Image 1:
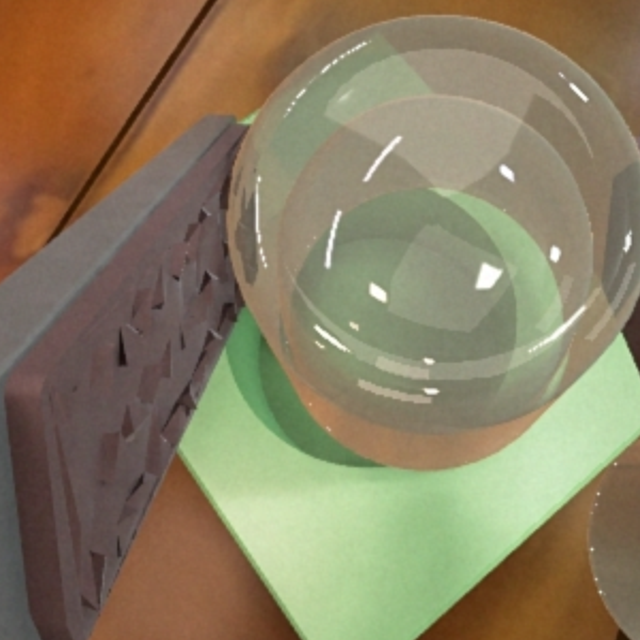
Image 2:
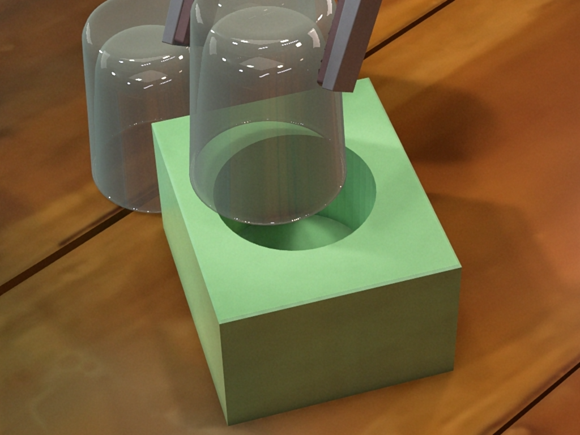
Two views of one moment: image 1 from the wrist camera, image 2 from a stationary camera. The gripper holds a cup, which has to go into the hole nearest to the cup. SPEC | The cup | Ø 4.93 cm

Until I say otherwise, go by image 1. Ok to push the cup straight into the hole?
No. Shift the cup 9.5 mm to the left and 1.4 mm toward the top of the picture. Then guide it straight in.
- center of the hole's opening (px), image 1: [371, 313]
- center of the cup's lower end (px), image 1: [426, 317]
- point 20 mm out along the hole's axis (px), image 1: [366, 284]
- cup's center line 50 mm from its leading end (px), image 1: [436, 235]
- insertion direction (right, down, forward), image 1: [-0.03, 0.36, 0.93]
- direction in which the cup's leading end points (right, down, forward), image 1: [-0.03, 0.33, 0.94]
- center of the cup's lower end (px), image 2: [268, 171]
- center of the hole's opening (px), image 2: [294, 190]
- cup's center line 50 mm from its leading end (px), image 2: [264, 46]
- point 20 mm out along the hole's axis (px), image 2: [293, 144]
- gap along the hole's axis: 3.6 mm
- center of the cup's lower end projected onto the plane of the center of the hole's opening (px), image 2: [268, 179]
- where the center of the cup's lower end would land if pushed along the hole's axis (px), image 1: [425, 322]
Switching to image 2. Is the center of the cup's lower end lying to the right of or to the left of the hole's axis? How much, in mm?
left, 8.1 mm
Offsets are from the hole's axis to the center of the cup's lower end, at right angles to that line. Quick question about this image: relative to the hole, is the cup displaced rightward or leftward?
It's displaced leftward.
